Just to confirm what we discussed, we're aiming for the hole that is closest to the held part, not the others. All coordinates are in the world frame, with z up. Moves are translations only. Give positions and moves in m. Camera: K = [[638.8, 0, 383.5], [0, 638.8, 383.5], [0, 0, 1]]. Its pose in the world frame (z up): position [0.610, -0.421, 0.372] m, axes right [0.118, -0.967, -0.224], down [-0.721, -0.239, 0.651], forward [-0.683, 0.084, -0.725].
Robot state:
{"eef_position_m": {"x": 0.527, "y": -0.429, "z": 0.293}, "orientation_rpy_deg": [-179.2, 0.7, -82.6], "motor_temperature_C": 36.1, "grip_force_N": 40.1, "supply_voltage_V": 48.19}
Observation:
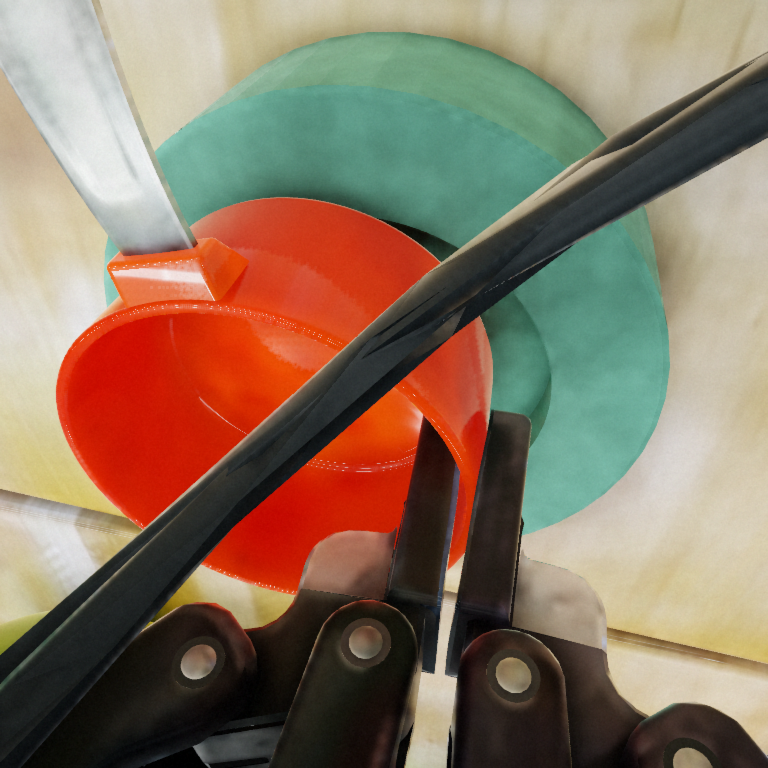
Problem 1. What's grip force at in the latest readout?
40.1 N
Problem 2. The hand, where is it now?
{"x": 0.527, "y": -0.429, "z": 0.293}
